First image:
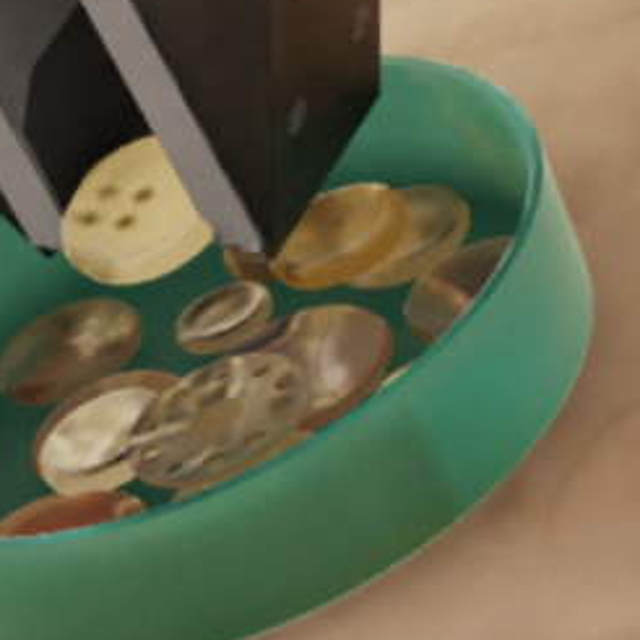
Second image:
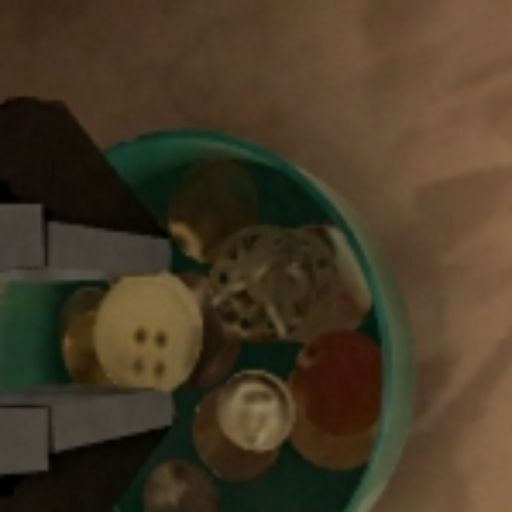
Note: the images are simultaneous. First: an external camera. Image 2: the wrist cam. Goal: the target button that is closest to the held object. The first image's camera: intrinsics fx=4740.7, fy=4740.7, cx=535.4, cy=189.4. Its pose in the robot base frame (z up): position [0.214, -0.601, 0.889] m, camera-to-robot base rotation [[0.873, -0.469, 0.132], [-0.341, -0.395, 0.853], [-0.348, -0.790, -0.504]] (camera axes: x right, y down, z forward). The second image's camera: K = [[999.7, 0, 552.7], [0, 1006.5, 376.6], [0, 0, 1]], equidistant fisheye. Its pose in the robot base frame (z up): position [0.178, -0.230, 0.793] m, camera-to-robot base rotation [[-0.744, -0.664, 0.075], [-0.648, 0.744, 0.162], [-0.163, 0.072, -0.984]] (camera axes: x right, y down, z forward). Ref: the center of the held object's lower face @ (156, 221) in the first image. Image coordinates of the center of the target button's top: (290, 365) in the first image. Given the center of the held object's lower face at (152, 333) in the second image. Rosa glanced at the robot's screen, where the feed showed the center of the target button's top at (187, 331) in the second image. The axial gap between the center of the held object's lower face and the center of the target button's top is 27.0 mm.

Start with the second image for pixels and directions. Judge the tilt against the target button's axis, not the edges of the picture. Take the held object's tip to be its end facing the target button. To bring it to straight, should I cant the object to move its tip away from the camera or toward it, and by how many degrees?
Tip toward the camera, 12°
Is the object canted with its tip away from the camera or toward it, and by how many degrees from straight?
Tip away from the camera, 12°
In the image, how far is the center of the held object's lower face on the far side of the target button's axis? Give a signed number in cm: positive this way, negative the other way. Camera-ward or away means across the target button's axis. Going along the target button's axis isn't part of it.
-0.9
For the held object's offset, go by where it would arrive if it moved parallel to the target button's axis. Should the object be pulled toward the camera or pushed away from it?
pushed
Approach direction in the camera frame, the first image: [0.35, 0.79, 0.50]
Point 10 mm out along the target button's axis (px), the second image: (160, 333)
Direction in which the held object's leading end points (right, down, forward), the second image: [-0.05, -0.05, 1.00]
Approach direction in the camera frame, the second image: [0.16, -0.07, 0.98]
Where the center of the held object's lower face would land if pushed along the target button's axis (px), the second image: (227, 328)
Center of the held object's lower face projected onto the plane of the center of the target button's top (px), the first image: (254, 419)
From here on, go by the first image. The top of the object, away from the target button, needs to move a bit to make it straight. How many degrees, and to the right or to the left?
8° to the right
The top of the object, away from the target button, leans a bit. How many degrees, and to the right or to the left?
8° to the left
